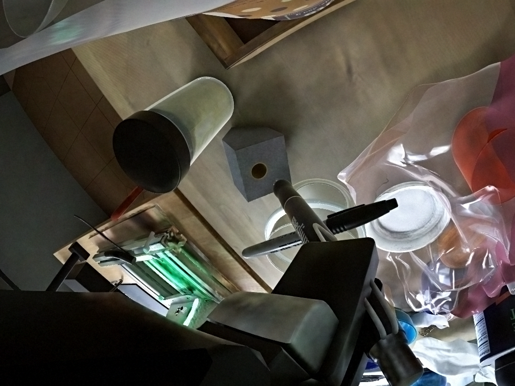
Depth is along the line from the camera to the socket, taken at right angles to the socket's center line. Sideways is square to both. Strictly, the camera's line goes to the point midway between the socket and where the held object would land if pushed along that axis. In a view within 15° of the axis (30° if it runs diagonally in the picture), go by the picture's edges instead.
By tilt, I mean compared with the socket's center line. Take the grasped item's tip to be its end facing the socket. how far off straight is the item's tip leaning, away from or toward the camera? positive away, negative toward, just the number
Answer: +18°

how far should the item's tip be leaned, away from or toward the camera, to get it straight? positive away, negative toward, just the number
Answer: -18°

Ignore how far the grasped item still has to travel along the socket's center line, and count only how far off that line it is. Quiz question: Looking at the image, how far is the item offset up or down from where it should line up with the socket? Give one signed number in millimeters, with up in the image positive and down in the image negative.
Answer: +3.2 mm

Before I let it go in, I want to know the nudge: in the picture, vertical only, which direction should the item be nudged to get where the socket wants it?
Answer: Down

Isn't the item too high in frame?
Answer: Yes
